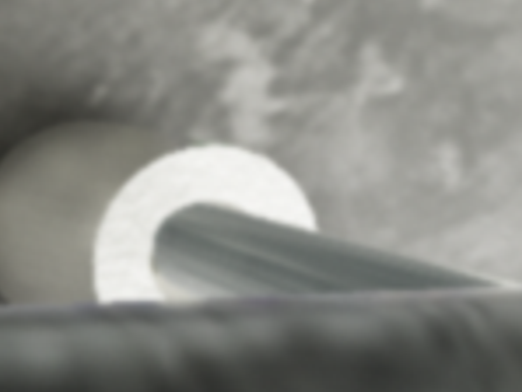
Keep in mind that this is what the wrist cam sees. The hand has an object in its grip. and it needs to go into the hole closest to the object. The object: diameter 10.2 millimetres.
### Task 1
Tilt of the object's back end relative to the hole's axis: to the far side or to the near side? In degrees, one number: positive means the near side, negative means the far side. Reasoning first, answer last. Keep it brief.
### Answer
If it were straight, the object would be seen about 23° from end-on
It's seen about 12° from end-on
Its back end leans 23 - 12 = 11° to the near side, so its leading end points to the far side
Answer: 11

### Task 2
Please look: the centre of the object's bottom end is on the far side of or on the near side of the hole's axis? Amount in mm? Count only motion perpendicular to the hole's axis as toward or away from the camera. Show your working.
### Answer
Leading end at (201,248), hole at (210,258)
Gap along the axis ≈ 4.5 mm
Pushed straight in, it lands at (185,243)
Its miss has a component of 28.5 px to the near side
Scale that way ≈ 8.66 px/mm
Offset = 28.5 / 8.66 = 3.3 mm
Answer: near side, 3.3 mm
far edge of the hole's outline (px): (264,273)
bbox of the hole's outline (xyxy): [150, 200, 267, 316]
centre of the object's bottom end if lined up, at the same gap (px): (226,263)
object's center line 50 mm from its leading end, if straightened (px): (410,304)
